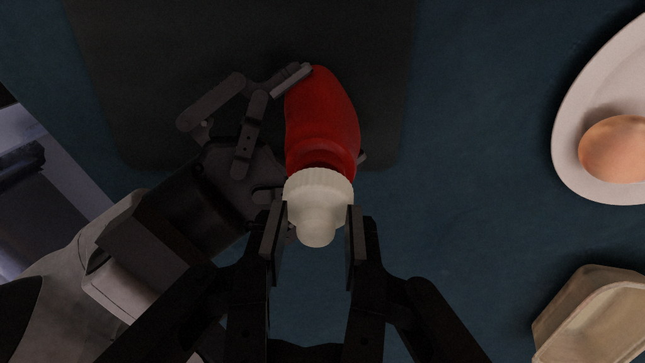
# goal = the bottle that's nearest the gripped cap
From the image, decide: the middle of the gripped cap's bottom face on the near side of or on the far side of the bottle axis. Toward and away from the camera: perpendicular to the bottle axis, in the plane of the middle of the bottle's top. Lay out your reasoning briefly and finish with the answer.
Leading end at (318, 192), bottle at (319, 181)
Gap along the axis ≈ 8.0 mm
Pushed straight on, it lands at (319, 184)
Its miss has a component of 3.1 px to the far side
Scale that way ≈ 1.48 px/mm
Offset = 3.1 / 1.48 = 2.1 mm
Final answer: far side
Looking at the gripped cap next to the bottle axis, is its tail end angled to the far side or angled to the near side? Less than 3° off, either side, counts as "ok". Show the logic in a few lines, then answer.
If it were straight, the gripped cap would be seen about 34° from end-on
It's seen about 47° from end-on
Its tail end leans 47 - 34 = 13° to the far side, so its leading end points to the near side
Final answer: far side
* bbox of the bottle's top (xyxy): [293, 158, 345, 203]
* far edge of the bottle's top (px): (317, 203)
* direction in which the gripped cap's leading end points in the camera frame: [0.04, -0.71, 0.70]
